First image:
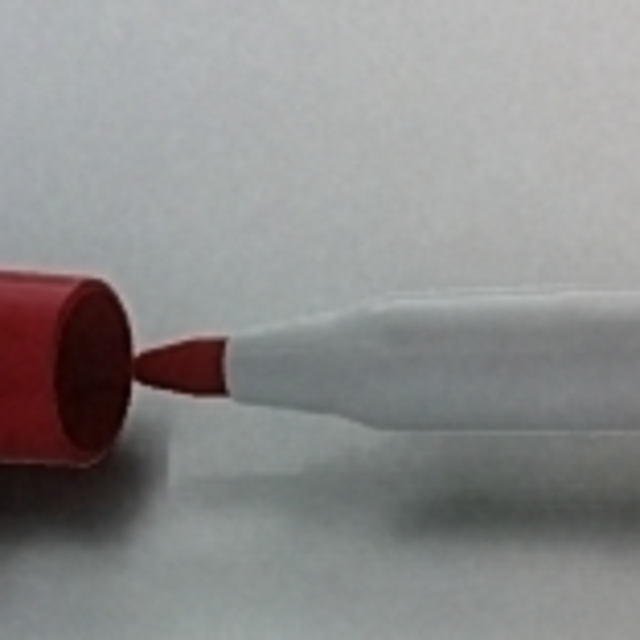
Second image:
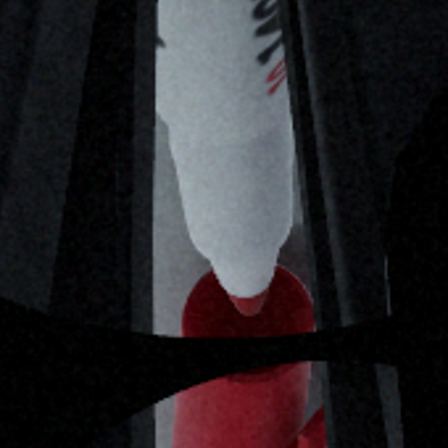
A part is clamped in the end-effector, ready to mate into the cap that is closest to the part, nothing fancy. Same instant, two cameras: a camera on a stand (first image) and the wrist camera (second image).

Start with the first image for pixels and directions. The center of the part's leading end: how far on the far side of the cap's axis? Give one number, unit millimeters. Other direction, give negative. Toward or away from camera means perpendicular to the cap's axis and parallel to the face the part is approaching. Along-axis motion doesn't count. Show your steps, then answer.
The first image: leading end at (131, 368), cap at (92, 371)
The second image: leading end at (250, 308), cap at (248, 318)
Let g be the gap along the axis, d the offset away from the first image's camera, and s the offset downward in the first image
s ≈ -0.3 mm
In the first image it looks 2.2 mm out along the axis: 0.89 g + 0.46 d = 2.2
In the second image it looks 0.0 mm across the axis (right is positive): -0.87 d + 0.49 s = 0.0
Solving: g = 2.6 mm, d = -0.2 mm
So: -0.2
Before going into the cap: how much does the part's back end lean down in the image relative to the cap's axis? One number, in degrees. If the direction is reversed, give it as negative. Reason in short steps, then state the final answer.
Leading end at (131, 368)
20 mm back along its center line: (457, 361)
If it were straight, that would be at (449, 388)
The difference has a component of 28.1 px up in the image
At about 17.84 px/mm, that's 28.1 / 17.84 = 1.6 mm
Its back end leans asin(1.6 / 20) = 5° that way, so its leading end points down in the image
So: -5
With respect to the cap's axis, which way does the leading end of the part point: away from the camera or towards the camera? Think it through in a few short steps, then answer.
Leading end at (131, 368)
20 mm back along its center line: (457, 361)
If it were straight, that would be at (449, 388)
The difference has a component of 8.1 px away from the camera
At about 7.39 px/mm, that's 8.1 / 7.39 = 1.1 mm
Its back end leans asin(1.1 / 20) = 3° that way, so its leading end points towards the camera
So: towards
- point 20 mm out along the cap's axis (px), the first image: (408, 391)
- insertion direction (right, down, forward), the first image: [-0.89, -0.06, 0.45]
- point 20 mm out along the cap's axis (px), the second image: (259, 192)
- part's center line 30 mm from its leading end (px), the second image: (228, 117)
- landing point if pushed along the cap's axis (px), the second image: (248, 323)
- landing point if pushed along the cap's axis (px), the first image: (91, 366)
